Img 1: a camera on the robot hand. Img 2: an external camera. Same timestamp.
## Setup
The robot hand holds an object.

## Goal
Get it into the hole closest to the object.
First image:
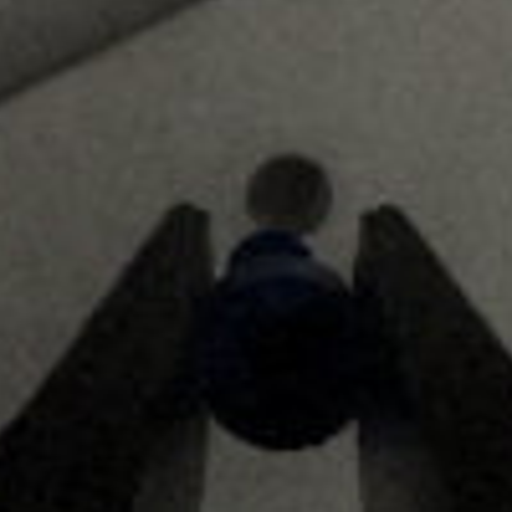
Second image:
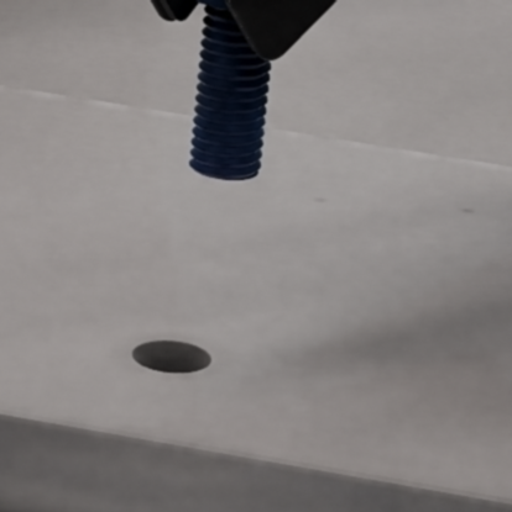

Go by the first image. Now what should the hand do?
Move the object 3 mm right and 3 mm up in the image. Then slide it straight in.
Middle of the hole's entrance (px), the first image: (289,197)
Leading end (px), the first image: (271,272)
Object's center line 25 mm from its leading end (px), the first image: (281,347)
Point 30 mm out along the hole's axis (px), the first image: (306,252)
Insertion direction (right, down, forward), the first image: [-0.03, -0.12, 0.99]
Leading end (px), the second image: (224,169)
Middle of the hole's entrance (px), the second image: (171,355)
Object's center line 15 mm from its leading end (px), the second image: (237,43)
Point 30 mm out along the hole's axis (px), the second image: (192,111)
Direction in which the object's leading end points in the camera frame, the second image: [-0.10, 0.91, 0.41]
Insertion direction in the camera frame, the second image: [-0.09, 0.91, 0.41]
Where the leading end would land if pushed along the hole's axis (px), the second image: (207,356)
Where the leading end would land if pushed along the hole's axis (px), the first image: (263,227)

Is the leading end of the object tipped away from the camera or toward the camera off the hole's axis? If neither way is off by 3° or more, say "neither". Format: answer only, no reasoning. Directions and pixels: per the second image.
neither
